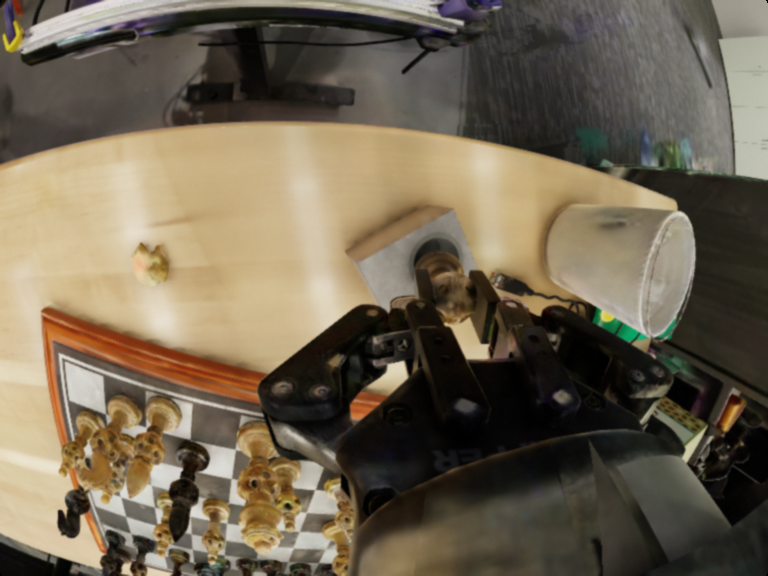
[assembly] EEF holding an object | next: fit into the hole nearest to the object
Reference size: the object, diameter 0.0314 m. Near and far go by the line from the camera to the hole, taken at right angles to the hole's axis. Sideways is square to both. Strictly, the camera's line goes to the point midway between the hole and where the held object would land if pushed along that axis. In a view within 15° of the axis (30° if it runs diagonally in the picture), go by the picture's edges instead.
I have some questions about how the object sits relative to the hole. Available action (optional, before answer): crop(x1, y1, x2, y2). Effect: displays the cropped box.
crop(370, 190, 530, 350)
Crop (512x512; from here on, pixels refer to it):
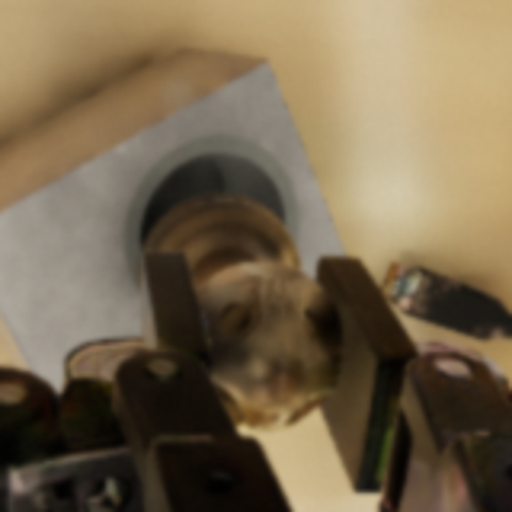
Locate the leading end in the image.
[217, 273]
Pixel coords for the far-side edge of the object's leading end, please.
[284, 313]
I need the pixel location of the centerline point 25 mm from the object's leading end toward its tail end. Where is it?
[238, 310]
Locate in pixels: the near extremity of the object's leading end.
[148, 232]
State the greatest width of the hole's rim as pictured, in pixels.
161
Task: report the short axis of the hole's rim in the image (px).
141
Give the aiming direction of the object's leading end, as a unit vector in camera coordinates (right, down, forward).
[0.01, -0.29, 0.96]
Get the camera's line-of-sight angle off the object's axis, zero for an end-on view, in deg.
17
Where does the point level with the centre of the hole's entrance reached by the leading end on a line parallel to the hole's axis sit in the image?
[199, 262]
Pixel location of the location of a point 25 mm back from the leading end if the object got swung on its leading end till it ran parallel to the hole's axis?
[279, 309]
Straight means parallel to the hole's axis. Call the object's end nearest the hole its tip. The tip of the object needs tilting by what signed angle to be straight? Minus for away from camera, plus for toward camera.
+15°
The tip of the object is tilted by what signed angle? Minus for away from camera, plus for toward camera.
-15°
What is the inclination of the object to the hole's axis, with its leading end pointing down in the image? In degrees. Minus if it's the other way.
-8
